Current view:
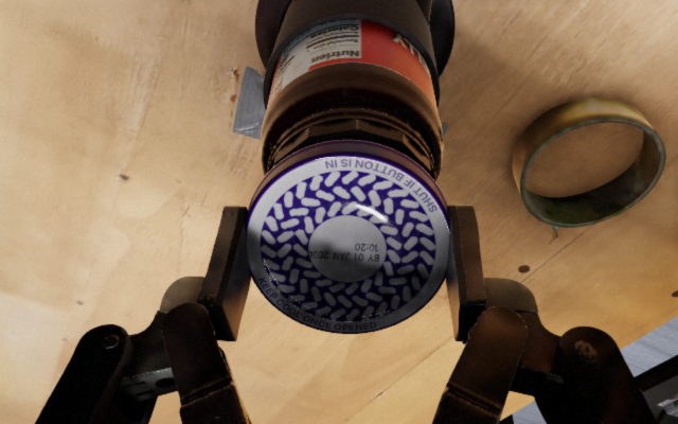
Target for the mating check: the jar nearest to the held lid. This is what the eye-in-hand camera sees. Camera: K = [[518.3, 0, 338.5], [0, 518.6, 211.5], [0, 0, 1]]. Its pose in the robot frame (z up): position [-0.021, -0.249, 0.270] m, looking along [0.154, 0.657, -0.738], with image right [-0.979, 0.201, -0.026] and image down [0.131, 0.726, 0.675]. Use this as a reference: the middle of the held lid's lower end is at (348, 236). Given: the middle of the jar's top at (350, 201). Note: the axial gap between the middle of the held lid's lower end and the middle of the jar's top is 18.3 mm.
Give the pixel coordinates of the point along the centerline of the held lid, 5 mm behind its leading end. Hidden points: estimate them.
(347, 244)
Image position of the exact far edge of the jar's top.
(349, 258)
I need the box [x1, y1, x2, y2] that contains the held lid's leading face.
[246, 139, 451, 318]
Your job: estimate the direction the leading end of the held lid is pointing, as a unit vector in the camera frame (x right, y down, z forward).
[0.04, -0.45, 0.89]
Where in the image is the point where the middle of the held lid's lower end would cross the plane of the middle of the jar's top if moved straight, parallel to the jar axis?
(348, 199)
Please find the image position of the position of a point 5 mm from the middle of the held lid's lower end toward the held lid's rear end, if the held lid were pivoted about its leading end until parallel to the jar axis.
(347, 248)
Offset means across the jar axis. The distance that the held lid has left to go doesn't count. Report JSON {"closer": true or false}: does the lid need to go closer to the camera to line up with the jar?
{"closer": false}
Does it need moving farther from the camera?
Yes.
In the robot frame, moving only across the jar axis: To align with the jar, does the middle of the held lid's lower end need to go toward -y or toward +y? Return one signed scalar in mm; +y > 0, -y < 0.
0.9
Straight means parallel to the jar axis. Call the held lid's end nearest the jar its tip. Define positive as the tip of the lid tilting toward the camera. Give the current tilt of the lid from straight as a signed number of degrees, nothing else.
-16
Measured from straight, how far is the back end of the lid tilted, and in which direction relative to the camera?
16°, toward the camera
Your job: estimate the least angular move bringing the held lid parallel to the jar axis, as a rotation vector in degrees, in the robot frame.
[-16, 2, 0]
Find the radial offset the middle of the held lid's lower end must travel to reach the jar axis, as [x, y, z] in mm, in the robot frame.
[-0.5, 0.9, 0.0]
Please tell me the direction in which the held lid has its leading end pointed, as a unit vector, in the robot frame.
[0.04, 0.27, -0.96]
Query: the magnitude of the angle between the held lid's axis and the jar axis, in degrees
16
